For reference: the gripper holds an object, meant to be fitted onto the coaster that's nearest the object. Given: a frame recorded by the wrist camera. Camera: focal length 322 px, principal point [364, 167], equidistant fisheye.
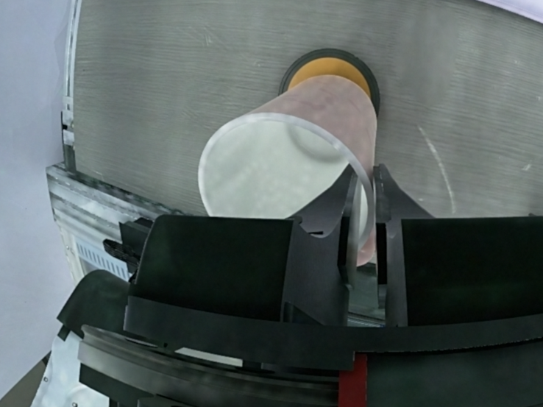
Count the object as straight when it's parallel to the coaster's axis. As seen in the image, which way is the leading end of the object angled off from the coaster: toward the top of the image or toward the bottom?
top

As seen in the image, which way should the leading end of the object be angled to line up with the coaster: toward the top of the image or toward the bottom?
bottom

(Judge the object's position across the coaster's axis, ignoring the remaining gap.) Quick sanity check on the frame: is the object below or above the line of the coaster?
Below

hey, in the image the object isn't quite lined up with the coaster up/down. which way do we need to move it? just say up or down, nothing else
up

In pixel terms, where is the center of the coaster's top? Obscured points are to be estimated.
[327, 100]

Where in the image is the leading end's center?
[330, 118]

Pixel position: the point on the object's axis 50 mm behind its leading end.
[313, 147]

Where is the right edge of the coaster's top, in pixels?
[380, 101]

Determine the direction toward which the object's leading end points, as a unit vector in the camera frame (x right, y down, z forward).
[0.11, -0.47, 0.87]

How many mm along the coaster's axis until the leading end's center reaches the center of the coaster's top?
Hard to tell when looking along the axis: roughly 0 to 25 mm. A look from the side would settle it.

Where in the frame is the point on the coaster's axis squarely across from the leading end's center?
[322, 102]

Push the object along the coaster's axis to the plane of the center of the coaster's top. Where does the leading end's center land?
[335, 116]
